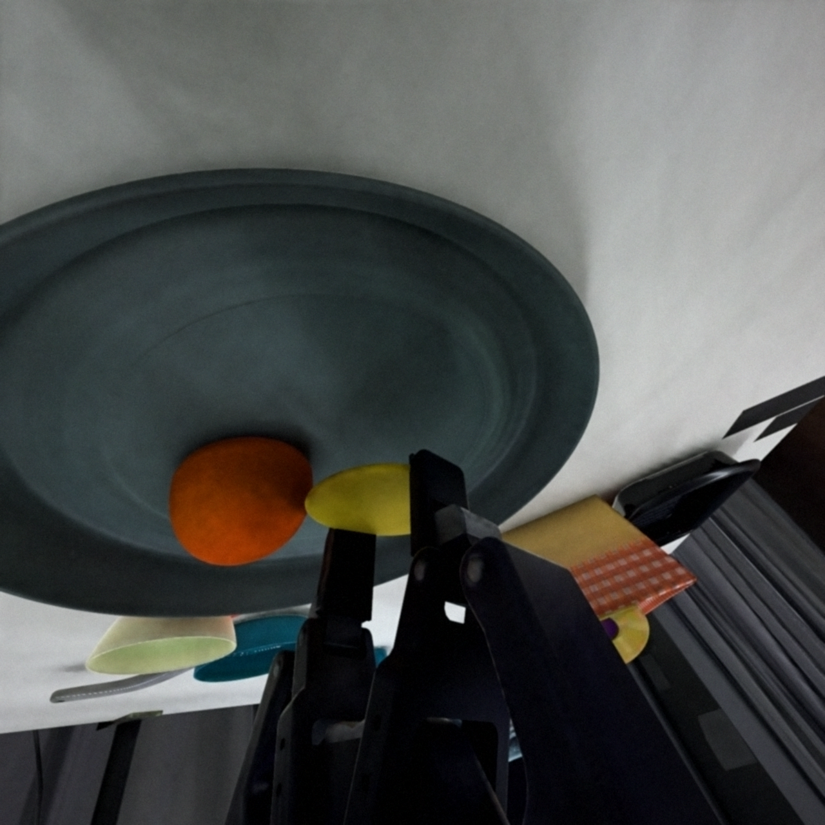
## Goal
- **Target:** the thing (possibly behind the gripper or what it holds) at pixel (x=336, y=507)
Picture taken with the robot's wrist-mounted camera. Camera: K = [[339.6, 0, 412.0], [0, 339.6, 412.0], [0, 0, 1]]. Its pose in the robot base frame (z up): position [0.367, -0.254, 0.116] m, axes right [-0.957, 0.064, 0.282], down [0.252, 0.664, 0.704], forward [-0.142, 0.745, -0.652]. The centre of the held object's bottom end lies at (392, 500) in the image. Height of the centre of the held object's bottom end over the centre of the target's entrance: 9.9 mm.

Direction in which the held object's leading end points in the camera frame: [-0.12, -0.76, 0.63]
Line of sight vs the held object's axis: 65°
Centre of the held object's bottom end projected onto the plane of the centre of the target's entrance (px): (386, 480)
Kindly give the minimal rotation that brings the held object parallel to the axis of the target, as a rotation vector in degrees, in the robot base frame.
[2, -10, 0]
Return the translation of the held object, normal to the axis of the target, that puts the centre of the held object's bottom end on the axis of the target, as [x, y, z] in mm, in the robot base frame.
[24.5, 10.1, 0.0]
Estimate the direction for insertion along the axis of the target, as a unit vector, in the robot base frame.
[0.00, 0.00, -1.00]
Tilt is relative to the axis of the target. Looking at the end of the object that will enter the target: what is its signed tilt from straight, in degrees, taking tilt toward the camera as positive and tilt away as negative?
3°
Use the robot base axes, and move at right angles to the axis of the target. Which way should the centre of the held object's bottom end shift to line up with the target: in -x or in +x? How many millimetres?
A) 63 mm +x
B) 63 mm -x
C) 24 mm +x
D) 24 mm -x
C
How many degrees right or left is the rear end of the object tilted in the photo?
9° left.
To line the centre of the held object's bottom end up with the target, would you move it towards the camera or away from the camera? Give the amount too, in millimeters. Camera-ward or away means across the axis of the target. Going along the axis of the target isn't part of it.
Away, 12 mm
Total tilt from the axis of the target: 10°
